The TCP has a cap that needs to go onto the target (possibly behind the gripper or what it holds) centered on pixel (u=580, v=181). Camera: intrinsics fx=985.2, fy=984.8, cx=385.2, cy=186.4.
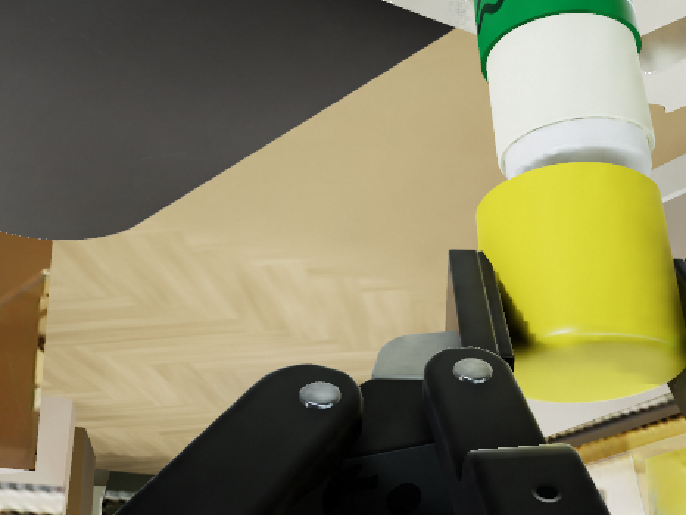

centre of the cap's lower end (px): (567, 209)
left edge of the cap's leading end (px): (477, 221)
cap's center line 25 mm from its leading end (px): (585, 347)
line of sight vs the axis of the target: 64 degrees
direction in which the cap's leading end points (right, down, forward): [-0.02, -0.86, 0.51]
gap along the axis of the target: 4.9 mm
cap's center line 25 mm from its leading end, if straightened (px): (588, 350)

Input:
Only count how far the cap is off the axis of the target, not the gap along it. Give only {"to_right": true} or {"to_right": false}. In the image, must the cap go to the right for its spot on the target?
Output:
{"to_right": true}

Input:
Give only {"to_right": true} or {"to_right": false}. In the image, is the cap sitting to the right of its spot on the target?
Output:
{"to_right": false}

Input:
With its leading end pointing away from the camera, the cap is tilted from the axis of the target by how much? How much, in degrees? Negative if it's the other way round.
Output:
4
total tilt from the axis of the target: 4 degrees
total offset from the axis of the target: 2.8 mm
